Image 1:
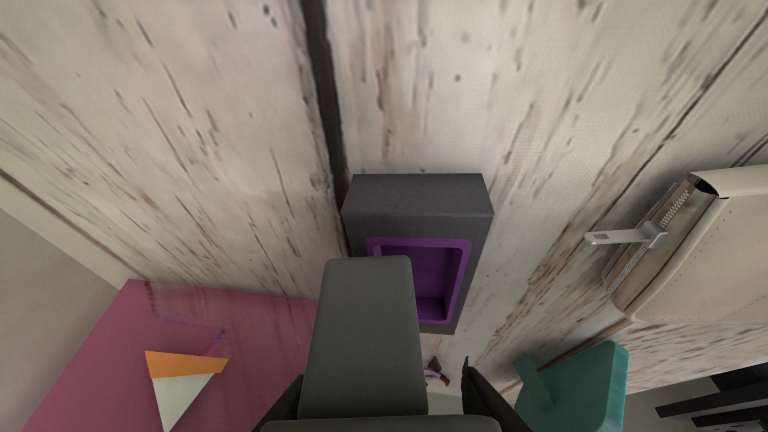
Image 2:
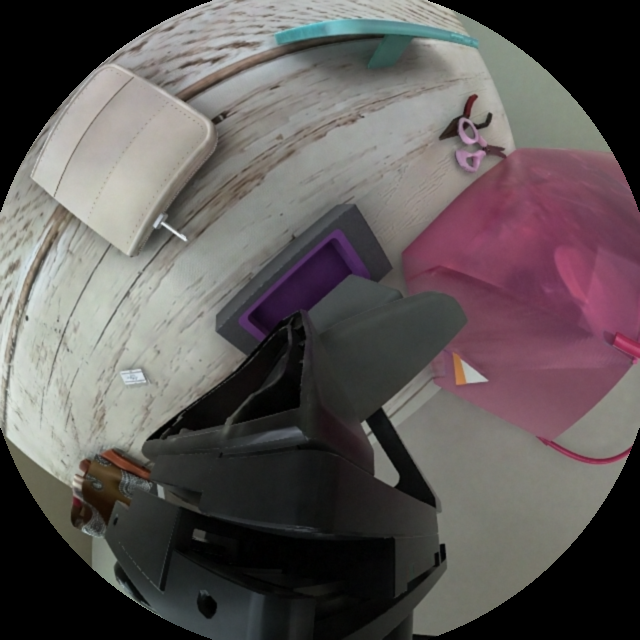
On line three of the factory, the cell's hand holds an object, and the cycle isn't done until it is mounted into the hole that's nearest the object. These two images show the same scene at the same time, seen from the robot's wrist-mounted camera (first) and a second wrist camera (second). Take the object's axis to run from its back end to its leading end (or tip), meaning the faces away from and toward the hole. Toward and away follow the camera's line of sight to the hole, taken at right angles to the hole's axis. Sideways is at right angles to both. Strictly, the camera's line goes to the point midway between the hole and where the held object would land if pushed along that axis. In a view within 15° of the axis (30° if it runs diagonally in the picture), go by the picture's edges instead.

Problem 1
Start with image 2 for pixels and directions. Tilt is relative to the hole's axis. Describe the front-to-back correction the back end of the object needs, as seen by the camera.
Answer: Leaning away from the camera
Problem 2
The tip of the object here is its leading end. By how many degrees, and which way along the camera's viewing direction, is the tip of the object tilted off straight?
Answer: 7° away from the camera
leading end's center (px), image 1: [373, 294]
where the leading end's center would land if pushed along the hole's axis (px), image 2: [322, 322]
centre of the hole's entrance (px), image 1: [415, 289]
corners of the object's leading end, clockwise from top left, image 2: [269, 345], [350, 272], [376, 309], [303, 375]
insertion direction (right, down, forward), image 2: [-0.38, -0.41, 0.83]
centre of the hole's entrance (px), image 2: [308, 297]
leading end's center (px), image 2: [325, 326]
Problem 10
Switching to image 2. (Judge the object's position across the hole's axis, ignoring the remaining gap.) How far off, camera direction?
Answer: 21 mm too far from the camera.
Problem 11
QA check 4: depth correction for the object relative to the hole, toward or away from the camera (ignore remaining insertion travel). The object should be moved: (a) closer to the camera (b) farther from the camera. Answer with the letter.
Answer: a
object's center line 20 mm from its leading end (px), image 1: [373, 336]
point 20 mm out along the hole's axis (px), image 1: [415, 328]
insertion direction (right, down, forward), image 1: [0.11, -0.70, 0.71]
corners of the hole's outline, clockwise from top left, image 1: [372, 244], [464, 247], [446, 321], [385, 316]
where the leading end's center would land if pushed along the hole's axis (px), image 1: [375, 283]
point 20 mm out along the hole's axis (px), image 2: [321, 308]
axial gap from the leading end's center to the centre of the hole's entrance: 7 mm
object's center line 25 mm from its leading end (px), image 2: [340, 342]
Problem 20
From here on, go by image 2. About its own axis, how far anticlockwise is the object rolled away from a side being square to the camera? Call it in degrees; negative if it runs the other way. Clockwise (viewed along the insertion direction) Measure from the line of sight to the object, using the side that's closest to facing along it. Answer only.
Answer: -3
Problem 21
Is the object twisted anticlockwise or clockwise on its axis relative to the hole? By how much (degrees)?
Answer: clockwise, 2°
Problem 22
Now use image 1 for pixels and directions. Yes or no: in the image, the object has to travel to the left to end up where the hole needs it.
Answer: No
